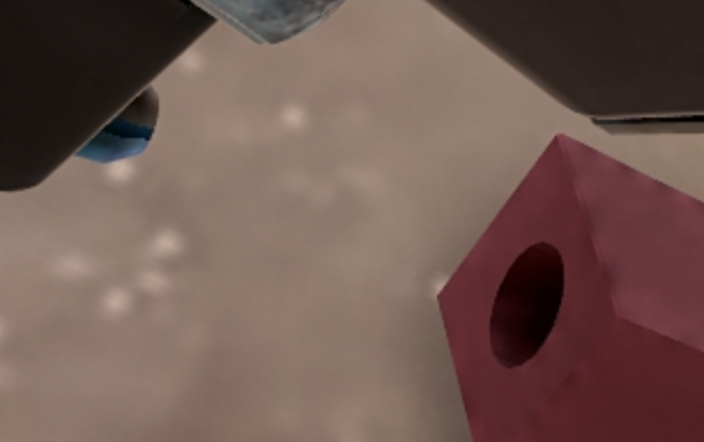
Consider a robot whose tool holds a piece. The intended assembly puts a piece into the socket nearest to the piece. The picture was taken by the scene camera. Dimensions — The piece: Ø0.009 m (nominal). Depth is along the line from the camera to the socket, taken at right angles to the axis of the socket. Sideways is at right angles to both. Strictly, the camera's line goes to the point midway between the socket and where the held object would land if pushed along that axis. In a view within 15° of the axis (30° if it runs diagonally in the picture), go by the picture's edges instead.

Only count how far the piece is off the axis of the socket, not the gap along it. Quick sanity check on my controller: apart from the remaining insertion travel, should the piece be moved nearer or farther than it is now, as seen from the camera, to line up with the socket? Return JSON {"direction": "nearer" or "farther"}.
{"direction": "farther"}

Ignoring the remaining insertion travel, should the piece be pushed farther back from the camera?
Yes.

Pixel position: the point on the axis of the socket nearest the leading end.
(134, 147)

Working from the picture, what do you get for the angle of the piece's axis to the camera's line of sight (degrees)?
74 deg

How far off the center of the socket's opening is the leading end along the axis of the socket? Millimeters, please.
32.8 mm

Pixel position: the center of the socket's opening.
(526, 305)

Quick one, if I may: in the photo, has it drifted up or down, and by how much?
Up, 1.9 mm

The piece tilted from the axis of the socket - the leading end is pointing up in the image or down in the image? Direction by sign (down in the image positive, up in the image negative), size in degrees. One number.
-1

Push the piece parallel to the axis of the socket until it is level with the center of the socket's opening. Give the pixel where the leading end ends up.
(538, 285)

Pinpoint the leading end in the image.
(145, 123)

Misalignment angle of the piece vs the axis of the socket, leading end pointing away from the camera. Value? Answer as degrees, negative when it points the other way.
0
